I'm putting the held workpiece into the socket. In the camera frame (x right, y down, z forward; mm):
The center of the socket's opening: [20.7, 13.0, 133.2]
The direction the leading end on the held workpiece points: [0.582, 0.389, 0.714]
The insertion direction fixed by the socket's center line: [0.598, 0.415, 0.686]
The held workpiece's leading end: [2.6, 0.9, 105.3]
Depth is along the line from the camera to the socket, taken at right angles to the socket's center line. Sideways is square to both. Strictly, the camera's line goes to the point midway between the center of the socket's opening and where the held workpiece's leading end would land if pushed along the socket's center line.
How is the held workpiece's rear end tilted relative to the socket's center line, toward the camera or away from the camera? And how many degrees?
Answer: Toward, 2°

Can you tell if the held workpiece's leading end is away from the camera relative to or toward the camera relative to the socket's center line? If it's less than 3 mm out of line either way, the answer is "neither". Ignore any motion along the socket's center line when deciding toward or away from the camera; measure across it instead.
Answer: Toward

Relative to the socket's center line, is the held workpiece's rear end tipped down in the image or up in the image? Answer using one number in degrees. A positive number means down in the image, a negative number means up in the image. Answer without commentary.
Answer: 1

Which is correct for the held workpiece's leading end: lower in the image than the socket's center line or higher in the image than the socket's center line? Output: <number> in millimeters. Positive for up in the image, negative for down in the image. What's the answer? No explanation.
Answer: -0.3
